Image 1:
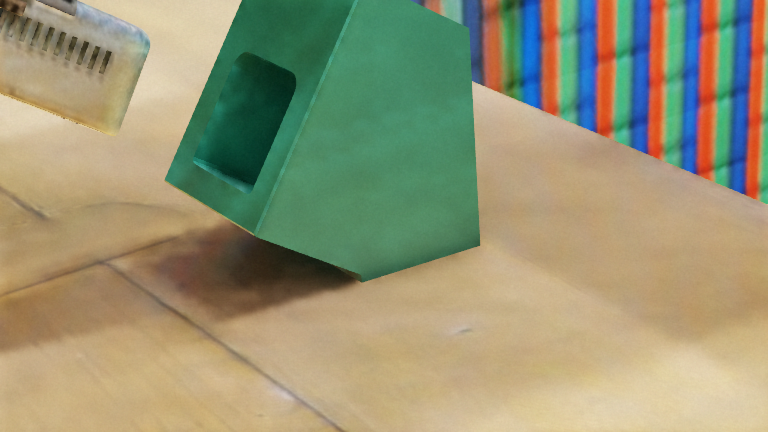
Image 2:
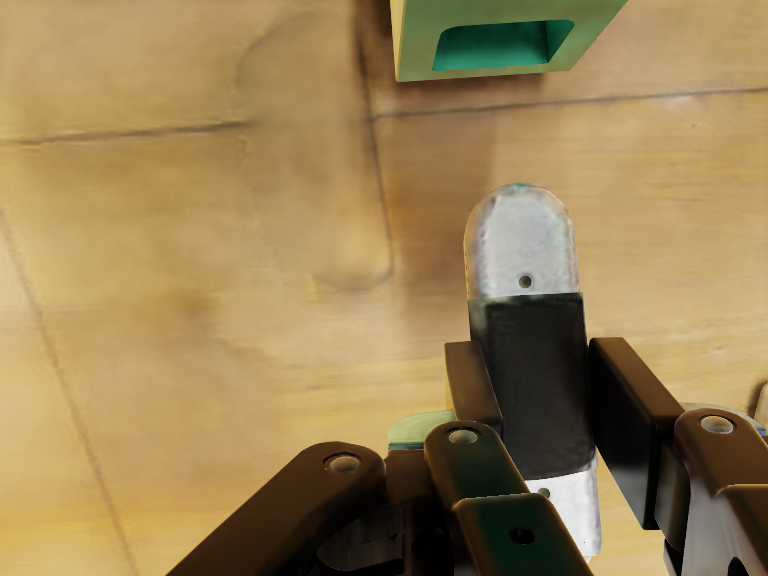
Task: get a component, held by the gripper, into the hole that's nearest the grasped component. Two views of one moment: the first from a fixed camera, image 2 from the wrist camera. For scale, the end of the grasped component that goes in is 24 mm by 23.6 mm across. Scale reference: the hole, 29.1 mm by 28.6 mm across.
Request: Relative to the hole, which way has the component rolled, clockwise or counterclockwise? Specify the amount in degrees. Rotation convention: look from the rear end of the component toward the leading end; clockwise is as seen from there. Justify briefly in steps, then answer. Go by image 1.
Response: Across its leading end, its midline runs from [109, 135] to [146, 36]
Matched to the hole, that would run from [107, 134] to [149, 37]
So it's rolled about 6° counterclockwise
So: counterclockwise, 6°
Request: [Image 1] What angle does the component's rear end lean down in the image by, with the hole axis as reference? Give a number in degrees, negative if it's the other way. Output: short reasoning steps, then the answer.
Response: Leading end at [128, 86]
30 mm back along its center line: [12, 39]
If it were straight, that would be at [11, 39]
The difference has a component of 0.8 px up in the image
At about 4.76 px/mm, that's 0.8 / 4.76 = 0.2 mm
Its rear end leans asin(0.2 / 30) = 0° that way
So: 0
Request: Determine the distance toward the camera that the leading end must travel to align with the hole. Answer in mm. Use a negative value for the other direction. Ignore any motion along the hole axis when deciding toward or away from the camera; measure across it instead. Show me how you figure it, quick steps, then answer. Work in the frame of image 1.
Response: Image 1: leading end at [128, 86], hole at [245, 120]
Image 2: leading end at [512, 189], hole at [499, 47]
Let g be the gap along the axis, d the offset away from image 1's camera, and s the offset downward in image 1
s ≈ 2.5 mm
In image 1 it looks 26.4 mm out along the axis: 0.84 g + 0.54 d = 26.4
In image 2 it looks 0.4 mm across the axis (right is positive): -0.99 d - 0.13 s = 0.4
Solving: g = 31.9 mm, d = -0.7 mm
So: -0.7
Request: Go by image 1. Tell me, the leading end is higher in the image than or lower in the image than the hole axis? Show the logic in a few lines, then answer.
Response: Leading end at [128, 86], hole at [245, 120]
Gap along the axis ≈ 31.8 mm
Pushed straight in, it lands at [242, 131]
Its miss has a component of 11.1 px down in the image
Scale that way ≈ 4.39 px/mm
Offset = 11.1 / 4.39 = 2.5 mm
So: lower
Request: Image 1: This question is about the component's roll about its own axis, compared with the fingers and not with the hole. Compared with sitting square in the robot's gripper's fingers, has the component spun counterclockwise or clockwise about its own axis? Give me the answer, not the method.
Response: counterclockwise
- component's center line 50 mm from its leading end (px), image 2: [530, 409]
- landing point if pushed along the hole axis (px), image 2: [501, 50]
